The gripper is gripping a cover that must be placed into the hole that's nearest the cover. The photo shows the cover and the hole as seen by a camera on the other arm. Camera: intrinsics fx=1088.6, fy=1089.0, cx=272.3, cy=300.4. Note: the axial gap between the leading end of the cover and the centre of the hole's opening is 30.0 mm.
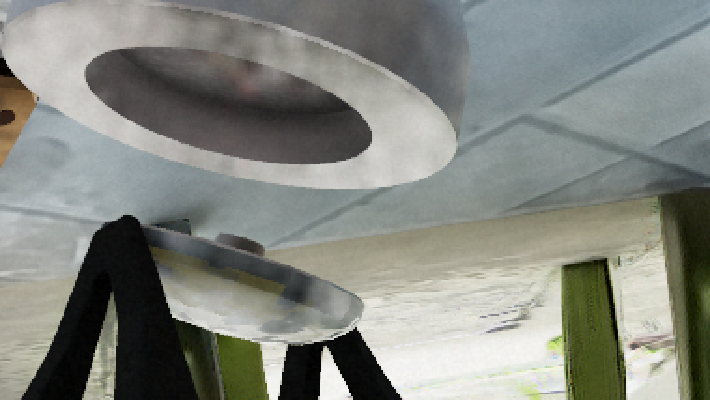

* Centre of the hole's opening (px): (228, 112)
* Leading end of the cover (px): (241, 240)
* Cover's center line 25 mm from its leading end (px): (215, 325)
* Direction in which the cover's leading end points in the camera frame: [0.29, -0.95, 0.08]
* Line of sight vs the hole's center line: 71°
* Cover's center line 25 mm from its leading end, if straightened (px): (222, 326)
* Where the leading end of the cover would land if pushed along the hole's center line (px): (264, 139)

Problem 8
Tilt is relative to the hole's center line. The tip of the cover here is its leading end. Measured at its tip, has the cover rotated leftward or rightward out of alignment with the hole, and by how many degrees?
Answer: Rightward, 4°

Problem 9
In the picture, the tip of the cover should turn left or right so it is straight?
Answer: left

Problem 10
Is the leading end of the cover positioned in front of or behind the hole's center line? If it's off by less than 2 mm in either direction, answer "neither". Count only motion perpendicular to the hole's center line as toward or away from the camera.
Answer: Behind

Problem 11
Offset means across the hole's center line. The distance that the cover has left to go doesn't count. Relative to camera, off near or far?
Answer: Far

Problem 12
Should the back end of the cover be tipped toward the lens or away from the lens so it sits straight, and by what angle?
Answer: Toward the lens, 5°

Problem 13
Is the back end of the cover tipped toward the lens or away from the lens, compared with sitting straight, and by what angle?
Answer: Away from the lens, 5°
